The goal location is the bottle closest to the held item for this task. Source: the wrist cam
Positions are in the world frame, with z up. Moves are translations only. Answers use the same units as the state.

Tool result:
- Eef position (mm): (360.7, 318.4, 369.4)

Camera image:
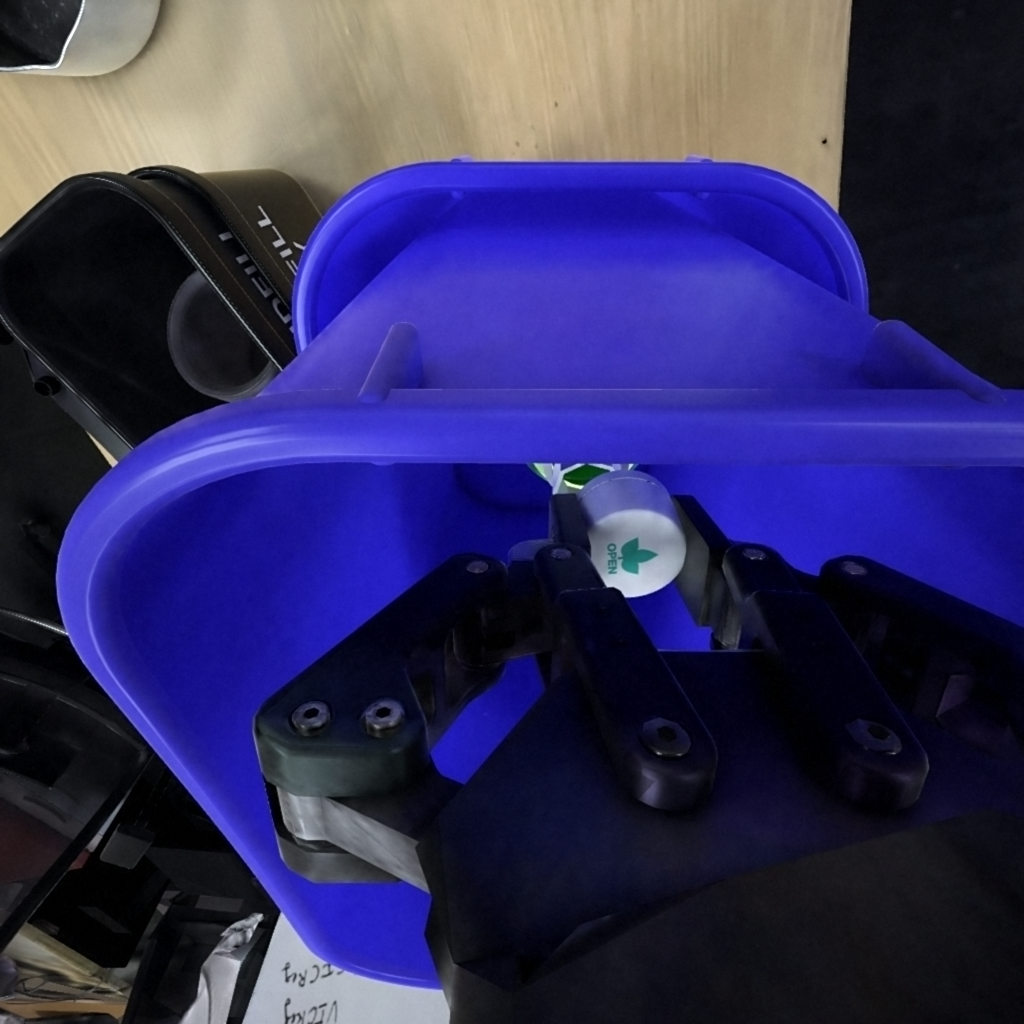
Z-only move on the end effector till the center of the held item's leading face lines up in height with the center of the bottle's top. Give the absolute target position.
(360.7, 318.4, 340.6)
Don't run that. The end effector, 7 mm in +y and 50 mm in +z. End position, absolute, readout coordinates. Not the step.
(360.7, 325.4, 419.4)
